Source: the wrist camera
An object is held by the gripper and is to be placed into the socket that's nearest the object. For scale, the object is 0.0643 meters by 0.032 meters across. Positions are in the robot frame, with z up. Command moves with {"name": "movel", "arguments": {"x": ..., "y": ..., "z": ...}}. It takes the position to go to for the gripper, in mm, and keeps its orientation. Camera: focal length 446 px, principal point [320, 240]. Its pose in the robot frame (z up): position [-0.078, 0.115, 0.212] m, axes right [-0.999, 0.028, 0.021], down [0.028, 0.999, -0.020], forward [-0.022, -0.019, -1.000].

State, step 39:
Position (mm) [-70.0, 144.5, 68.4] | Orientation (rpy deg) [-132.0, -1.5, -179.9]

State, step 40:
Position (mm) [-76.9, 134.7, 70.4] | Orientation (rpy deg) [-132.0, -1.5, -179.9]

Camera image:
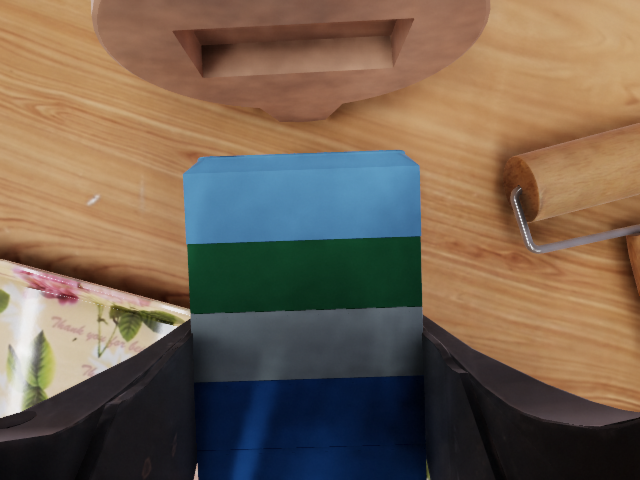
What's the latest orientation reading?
[-132.0, -1.5, -179.9]
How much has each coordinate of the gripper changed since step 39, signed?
[-6.9, -9.8, 2.0]
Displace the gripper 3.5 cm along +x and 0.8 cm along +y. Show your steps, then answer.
Now at [-76.9, 134.7, 70.4]
Move by [35.0, 8.0, 0.0]
x: -76.9 + 35.0 = -41.9
y: 134.7 + 8.0 = 142.7
z: 70.4 + 0.0 = 70.4
Answer: {"name": "movel", "arguments": {"x": -41.9, "y": 142.7, "z": 70.4}}
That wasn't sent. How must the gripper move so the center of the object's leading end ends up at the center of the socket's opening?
{"name": "movel", "arguments": {"x": -75.8, "y": 101.5, "z": 70.5}}
